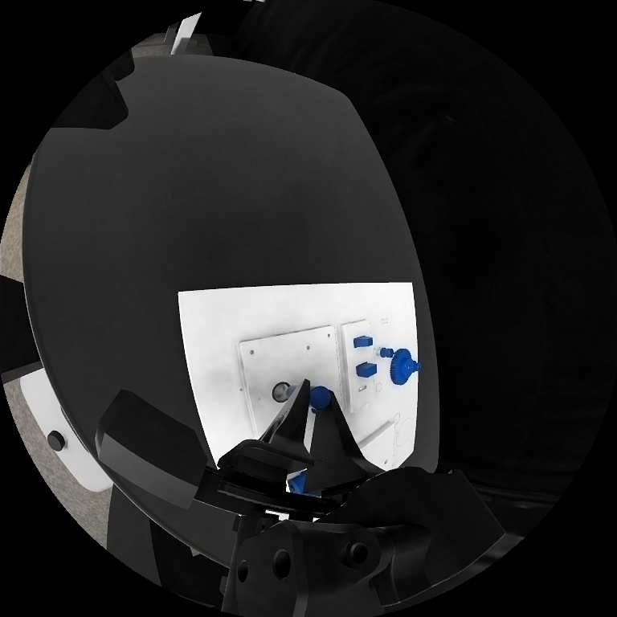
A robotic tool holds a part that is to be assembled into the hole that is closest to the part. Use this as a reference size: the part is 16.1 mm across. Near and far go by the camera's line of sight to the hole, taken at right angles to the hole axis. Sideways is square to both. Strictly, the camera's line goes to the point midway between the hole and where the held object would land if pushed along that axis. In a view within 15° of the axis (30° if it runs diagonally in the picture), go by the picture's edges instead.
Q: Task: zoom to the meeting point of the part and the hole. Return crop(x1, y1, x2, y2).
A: crop(240, 350, 340, 450)
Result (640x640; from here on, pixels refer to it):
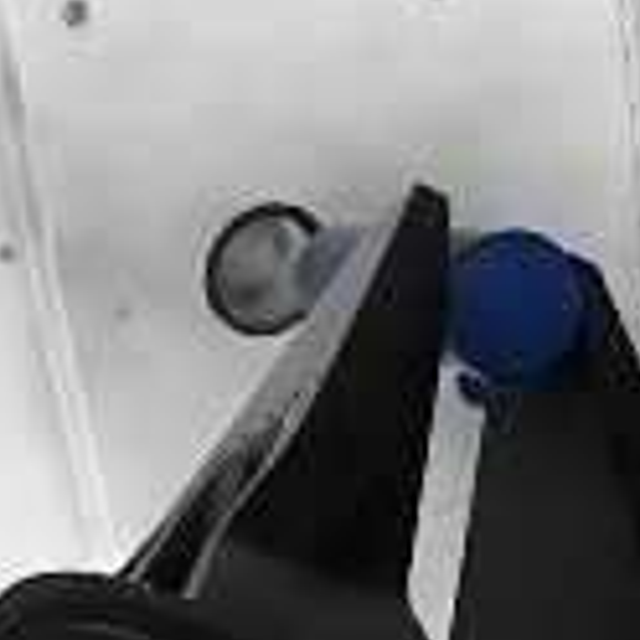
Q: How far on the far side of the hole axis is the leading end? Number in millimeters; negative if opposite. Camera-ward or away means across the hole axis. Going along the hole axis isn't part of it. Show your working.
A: Leading end at (351, 277), hole at (268, 271)
Gap along the axis ≈ 26.1 mm
Pushed straight in, it lands at (256, 232)
Its miss has a component of 27.8 px nearer to the camera
Scale that way ≈ 5.6 px/mm
Offset = 27.8 / 5.6 = 5.0 mm
Answer: -5.0
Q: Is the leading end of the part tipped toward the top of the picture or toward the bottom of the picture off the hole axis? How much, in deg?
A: Down, 5 degrees
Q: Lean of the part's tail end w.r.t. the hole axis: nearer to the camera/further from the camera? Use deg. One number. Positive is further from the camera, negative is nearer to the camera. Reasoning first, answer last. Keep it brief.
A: If it were straight, the part would be seen about 37° from end-on
It's seen about 20° from end-on
Its tail end leans 37 - 20 = 17° nearer to the camera, so its leading end points further from the camera
Answer: -17
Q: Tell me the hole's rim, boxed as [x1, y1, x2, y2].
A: [217, 216, 316, 324]
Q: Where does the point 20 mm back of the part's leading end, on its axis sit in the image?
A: (407, 288)
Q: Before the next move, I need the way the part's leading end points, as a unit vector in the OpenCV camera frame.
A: [-0.39, 0.29, 0.87]
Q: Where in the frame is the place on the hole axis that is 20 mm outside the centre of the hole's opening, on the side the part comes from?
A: (339, 307)
